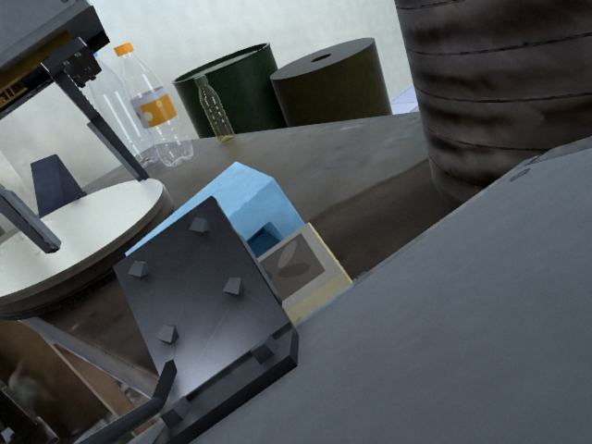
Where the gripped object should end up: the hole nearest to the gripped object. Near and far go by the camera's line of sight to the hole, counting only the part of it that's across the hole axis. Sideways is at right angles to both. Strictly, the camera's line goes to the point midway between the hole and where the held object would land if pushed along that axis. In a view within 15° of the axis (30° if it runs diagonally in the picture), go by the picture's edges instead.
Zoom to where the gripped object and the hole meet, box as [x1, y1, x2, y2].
[70, 130, 350, 410]
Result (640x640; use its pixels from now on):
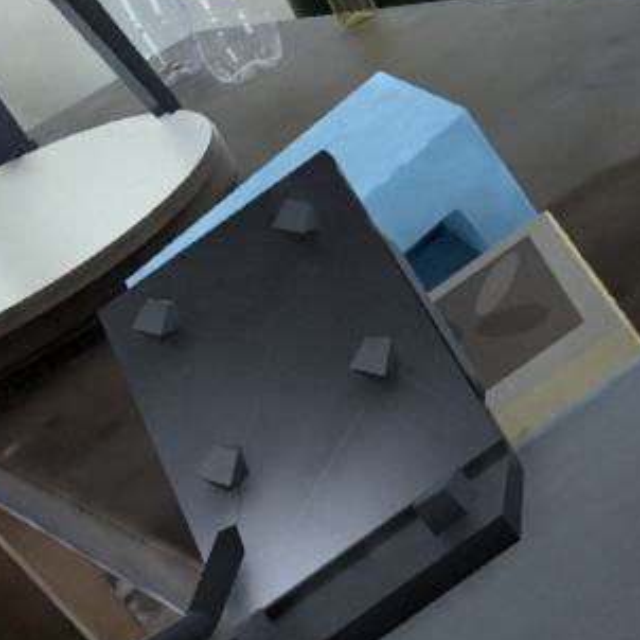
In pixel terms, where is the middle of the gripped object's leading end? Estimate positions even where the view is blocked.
[470, 307]
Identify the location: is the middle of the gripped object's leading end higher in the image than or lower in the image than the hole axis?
higher
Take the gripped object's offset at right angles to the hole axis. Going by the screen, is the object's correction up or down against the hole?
The correction is down on the screen.
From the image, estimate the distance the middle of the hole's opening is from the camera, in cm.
24.8 cm
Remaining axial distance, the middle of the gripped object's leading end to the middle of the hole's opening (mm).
18.9 mm
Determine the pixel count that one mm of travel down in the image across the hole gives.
4.0
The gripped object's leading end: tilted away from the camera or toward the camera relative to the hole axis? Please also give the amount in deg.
away, 4 deg
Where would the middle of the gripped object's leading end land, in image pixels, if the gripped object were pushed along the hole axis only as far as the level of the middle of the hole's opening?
[439, 280]
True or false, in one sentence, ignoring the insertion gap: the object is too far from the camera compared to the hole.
True, it is too far from the camera.
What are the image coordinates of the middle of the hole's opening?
[394, 316]
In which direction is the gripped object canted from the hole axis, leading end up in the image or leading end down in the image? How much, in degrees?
up, 14 deg
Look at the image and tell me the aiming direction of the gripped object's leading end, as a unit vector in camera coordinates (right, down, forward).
[-0.26, -0.40, 0.88]
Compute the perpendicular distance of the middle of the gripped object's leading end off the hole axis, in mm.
14.4 mm
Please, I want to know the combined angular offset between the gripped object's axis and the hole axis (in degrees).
14 deg
